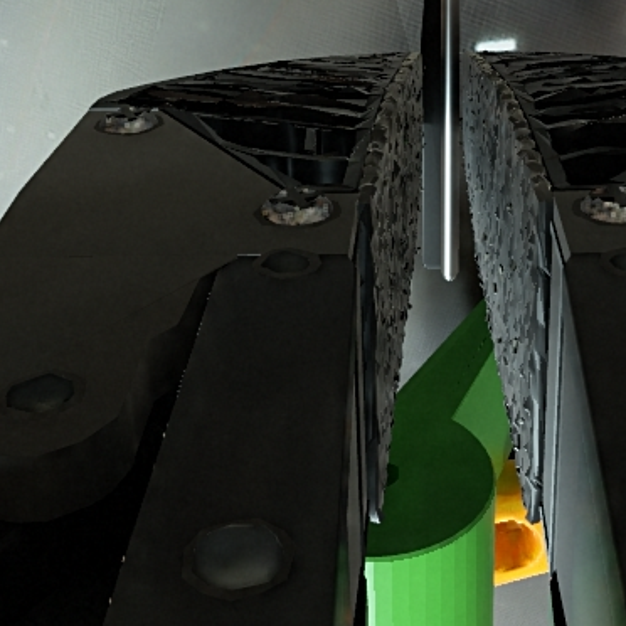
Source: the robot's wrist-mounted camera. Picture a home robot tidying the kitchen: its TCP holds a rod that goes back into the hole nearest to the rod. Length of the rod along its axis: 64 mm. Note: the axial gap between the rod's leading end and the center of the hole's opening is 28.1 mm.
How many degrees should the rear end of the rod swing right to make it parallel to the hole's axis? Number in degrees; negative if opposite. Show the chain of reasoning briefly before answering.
Leading end at (440, 276)
30 mm back along its center line: (441, 74)
If it were straight, that would be at (439, 71)
The difference has a component of 1.4 px right
At about 7.78 px/mm, that's 1.4 / 7.78 = 0.2 mm
Its rear end leans asin(0.2 / 30) = 0° that way
=> 0

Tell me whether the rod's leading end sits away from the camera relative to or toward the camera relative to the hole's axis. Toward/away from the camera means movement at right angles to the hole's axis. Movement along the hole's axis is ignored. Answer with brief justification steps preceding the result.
Leading end at (440, 276), hole at (372, 471)
Gap along the axis ≈ 28.1 mm
Pushed straight in, it lands at (441, 440)
Its miss has a component of 30.4 px away from the camera
Scale that way ≈ 4.24 px/mm
Offset = 30.4 / 4.24 = 7.2 mm
=> Away

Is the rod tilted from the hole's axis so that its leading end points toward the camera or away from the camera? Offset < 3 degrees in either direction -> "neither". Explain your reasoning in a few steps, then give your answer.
Leading end at (440, 276)
30 mm back along its center line: (441, 74)
If it were straight, that would be at (439, 71)
The difference has a component of 2.5 px toward the camera
At about 2.4 px/mm, that's 2.5 / 2.4 = 1.0 mm
Its rear end leans asin(1.0 / 30) = 2° that way, so its leading end points away from the camera
=> neither

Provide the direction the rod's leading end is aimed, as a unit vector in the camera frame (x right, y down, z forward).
[0.03, 0.90, 0.44]
